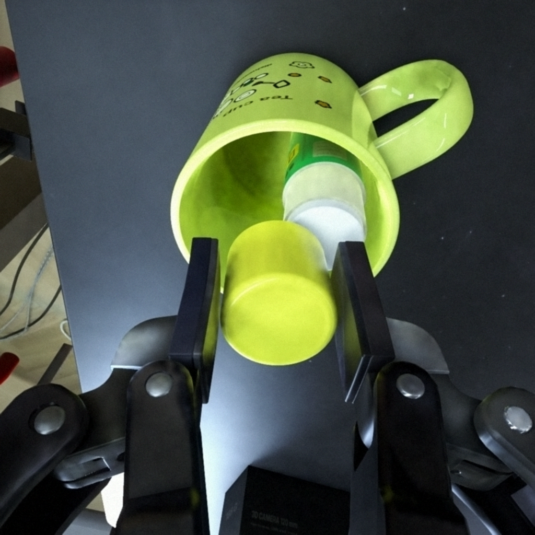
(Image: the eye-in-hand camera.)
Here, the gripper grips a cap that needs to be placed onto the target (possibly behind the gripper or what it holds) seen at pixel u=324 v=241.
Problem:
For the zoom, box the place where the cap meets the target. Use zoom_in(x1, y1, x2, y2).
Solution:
zoom_in(110, 130, 380, 400)
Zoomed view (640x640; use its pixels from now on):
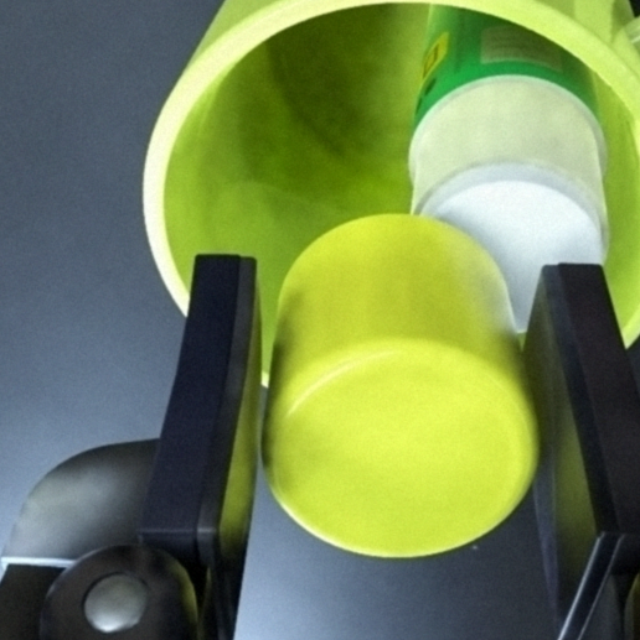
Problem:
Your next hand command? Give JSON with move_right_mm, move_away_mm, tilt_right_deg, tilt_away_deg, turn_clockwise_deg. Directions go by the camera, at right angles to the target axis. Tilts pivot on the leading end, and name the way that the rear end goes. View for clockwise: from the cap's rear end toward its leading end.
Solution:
{"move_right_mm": 14.6, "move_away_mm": -5.9, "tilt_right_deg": -6, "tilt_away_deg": 7, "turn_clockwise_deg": 0}
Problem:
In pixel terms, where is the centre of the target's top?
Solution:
(507, 265)
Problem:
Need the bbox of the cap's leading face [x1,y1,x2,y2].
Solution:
[278, 212, 509, 408]
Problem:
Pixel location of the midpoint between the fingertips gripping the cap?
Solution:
(396, 321)
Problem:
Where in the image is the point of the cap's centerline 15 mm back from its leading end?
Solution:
(397, 384)
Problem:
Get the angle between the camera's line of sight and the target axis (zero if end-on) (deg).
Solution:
36.3
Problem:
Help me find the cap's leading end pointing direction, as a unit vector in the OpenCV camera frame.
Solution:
[-0.01, -0.54, 0.84]
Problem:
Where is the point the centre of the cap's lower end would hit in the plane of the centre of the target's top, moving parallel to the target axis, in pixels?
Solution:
(396, 294)
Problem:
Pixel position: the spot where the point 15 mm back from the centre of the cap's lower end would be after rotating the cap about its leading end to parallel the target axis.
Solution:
(383, 395)
